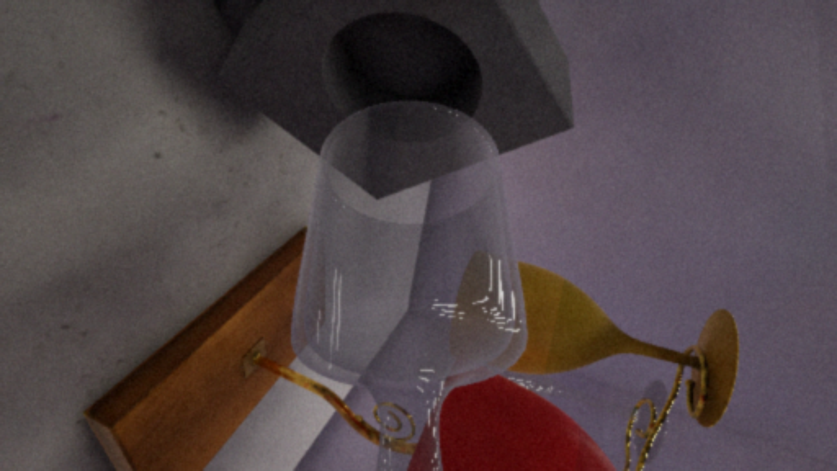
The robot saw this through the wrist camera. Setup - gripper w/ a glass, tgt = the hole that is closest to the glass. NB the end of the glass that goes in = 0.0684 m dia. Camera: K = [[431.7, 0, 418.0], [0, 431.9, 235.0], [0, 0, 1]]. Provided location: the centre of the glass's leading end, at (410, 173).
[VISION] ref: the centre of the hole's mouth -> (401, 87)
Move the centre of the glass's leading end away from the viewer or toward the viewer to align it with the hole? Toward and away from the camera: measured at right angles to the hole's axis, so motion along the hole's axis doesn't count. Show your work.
Leading end at (410, 173), hole at (401, 87)
Gap along the axis ≈ 54.8 mm
Pushed straight in, it lands at (424, 75)
Its miss has a component of 16.1 px toward the viewer
Scale that way ≈ 1.75 px/mm
Offset = 16.1 / 1.75 = 9.2 mm
Answer: away
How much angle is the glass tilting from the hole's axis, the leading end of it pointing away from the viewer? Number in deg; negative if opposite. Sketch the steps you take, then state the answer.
Leading end at (410, 173)
50 mm back along its center line: (409, 290)
If it were straight, that would be at (392, 295)
The difference has a component of 6.5 px toward the viewer
At about 1.16 px/mm, that's 6.5 / 1.16 = 5.6 mm
Its rear end leans asin(5.6 / 50) = 6° that way, so its leading end points away from the viewer
Answer: 6
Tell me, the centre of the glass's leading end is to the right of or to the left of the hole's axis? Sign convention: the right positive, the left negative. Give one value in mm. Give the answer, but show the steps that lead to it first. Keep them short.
Leading end at (410, 173), hole at (401, 87)
Gap along the axis ≈ 54.8 mm
Pushed straight in, it lands at (424, 75)
Its miss has a component of 20.3 px to the right
Scale that way ≈ 2.21 px/mm
Offset = 20.3 / 2.21 = 9.2 mm
Answer: 9.2
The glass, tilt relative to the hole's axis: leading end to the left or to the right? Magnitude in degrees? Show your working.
Leading end at (410, 173)
50 mm back along its center line: (409, 290)
If it were straight, that would be at (392, 295)
The difference has a component of 15.8 px to the right
At about 3.11 px/mm, that's 15.8 / 3.11 = 5.1 mm
Its rear end leans asin(5.1 / 50) = 6° that way, so its leading end points to the left
Answer: left, 6°
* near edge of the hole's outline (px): (411, 14)
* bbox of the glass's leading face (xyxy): [319, 99, 499, 226]
